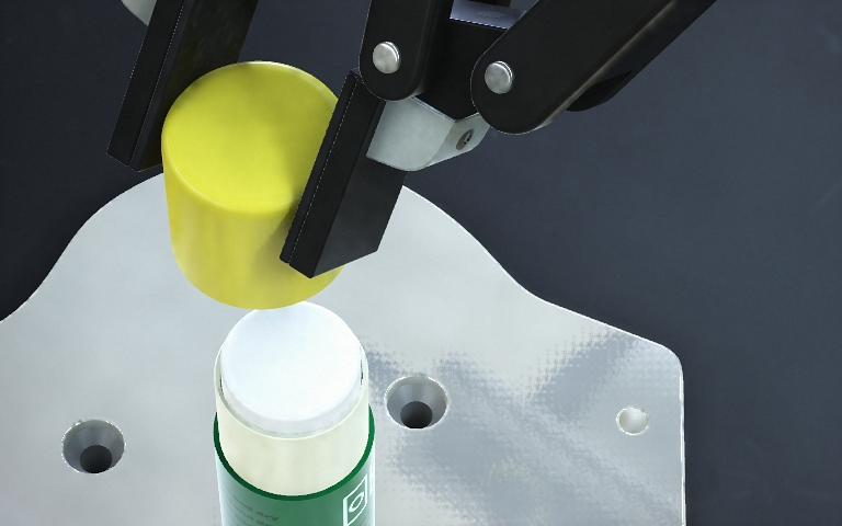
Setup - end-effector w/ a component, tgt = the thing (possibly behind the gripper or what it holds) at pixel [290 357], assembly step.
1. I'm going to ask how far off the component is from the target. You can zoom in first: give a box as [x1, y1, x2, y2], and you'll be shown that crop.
[20, 86, 460, 526]
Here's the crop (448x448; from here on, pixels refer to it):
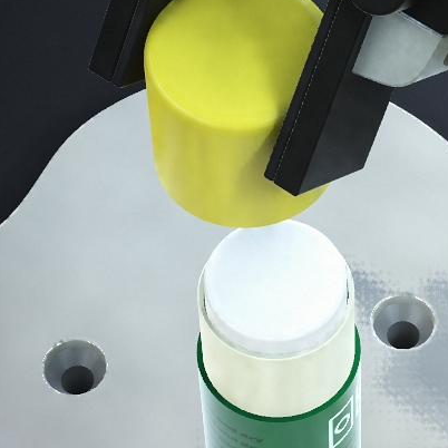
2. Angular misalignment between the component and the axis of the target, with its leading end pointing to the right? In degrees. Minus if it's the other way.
0
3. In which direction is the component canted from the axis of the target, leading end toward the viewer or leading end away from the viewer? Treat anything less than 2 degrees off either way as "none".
none
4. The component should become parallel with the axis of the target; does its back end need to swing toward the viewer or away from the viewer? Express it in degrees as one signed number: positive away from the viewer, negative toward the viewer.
-1
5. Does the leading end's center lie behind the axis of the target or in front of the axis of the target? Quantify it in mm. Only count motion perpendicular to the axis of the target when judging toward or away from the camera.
Behind, 13 mm
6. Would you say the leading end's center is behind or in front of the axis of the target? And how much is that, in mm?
Behind, 13 mm
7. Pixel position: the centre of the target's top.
(275, 276)
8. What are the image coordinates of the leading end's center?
(246, 150)
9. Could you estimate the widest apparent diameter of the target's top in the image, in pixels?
143 px
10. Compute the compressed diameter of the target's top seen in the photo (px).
122 px
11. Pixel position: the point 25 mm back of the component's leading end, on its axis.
(240, 63)
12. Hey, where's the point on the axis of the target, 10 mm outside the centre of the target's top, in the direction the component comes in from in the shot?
(273, 246)
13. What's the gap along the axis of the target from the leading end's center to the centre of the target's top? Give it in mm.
20 mm
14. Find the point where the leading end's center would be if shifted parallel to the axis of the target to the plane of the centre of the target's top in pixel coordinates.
(250, 212)
